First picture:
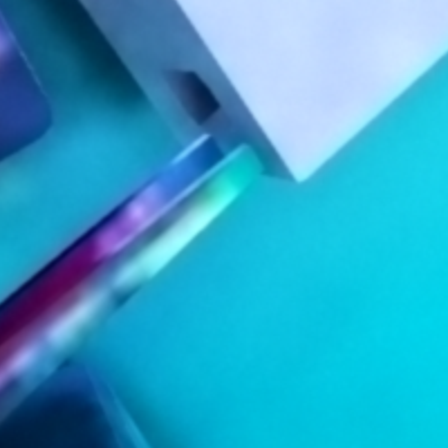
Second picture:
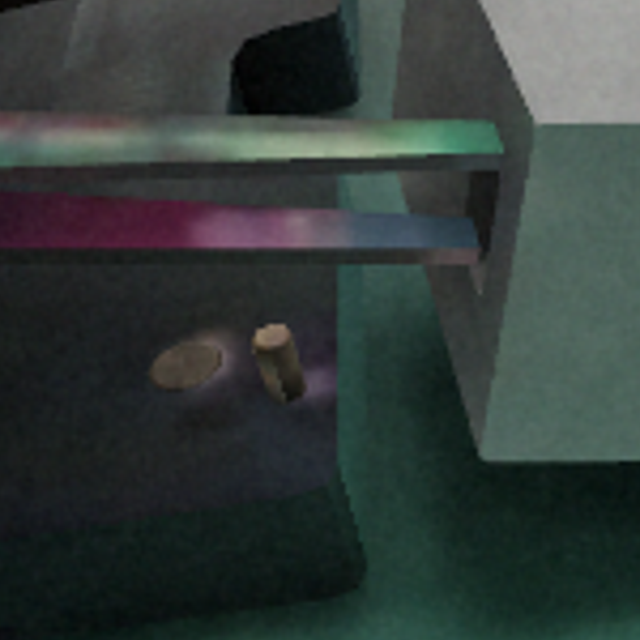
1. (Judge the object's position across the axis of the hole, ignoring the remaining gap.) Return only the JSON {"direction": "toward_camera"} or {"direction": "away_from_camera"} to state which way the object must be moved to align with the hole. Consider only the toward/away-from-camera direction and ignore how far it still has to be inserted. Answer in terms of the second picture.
{"direction": "away_from_camera"}
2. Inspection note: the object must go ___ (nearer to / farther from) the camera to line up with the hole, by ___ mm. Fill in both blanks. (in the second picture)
Farther from, 7 mm
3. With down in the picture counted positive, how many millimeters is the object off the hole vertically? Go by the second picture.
-1 mm
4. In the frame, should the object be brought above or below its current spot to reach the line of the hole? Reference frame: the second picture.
Below
